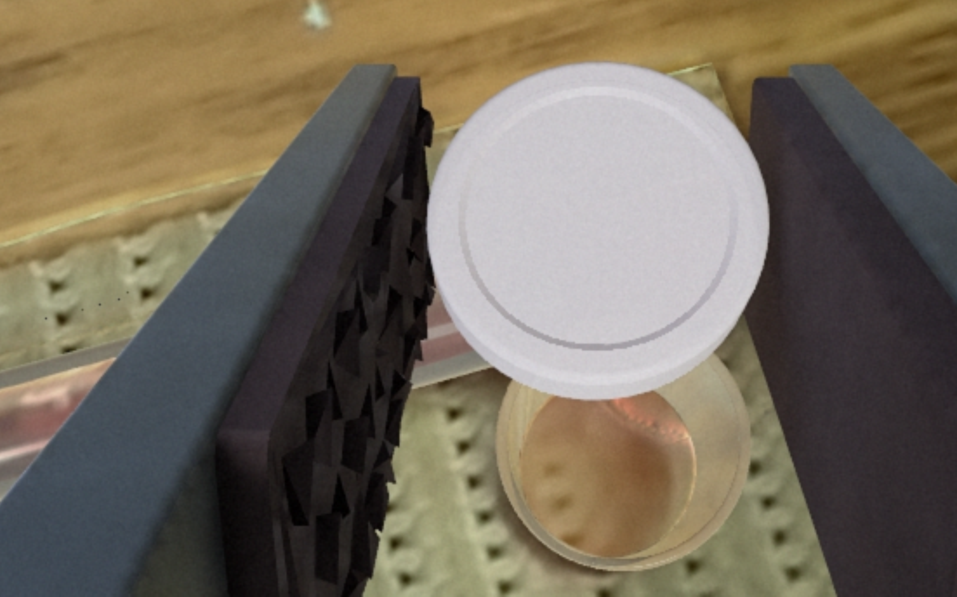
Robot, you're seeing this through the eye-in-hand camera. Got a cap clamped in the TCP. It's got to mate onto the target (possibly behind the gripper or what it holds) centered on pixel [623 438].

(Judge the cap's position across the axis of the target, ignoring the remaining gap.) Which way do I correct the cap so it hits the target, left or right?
right

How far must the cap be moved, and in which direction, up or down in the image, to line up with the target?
12.5 mm down

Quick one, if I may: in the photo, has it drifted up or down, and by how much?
Up, 12.5 mm

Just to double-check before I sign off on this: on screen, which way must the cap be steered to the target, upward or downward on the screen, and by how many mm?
Downward, 12.5 mm
